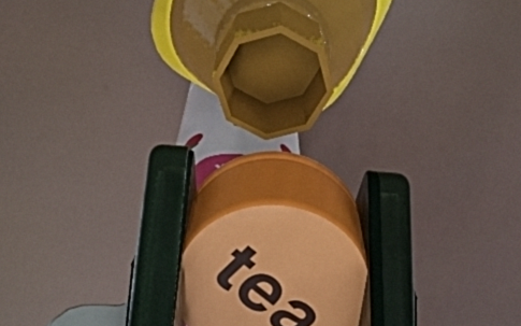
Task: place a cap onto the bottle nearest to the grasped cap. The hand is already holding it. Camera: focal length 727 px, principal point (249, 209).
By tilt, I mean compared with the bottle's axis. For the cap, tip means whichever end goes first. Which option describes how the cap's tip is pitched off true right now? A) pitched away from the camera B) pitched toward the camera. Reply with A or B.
A
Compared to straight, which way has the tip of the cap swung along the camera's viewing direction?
Away from the camera
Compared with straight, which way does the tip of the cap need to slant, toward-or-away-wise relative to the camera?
Toward the camera
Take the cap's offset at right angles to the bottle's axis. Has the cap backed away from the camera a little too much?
Yes
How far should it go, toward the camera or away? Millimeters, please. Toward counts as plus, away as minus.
+13.0 mm
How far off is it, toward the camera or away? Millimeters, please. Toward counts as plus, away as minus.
-13.0 mm
